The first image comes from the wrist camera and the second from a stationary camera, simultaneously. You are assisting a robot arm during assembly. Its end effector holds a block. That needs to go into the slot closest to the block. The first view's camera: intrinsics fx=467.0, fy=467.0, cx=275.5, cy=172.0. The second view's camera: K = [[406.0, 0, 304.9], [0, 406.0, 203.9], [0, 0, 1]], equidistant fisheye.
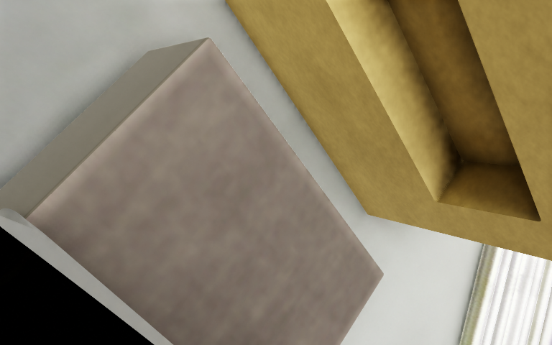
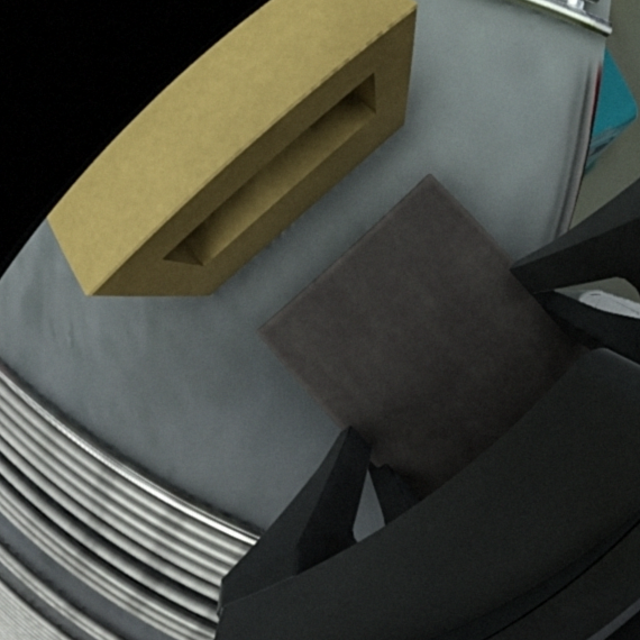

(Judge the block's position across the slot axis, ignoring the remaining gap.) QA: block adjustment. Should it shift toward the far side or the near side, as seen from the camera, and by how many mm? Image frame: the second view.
Near side, 24.9 mm
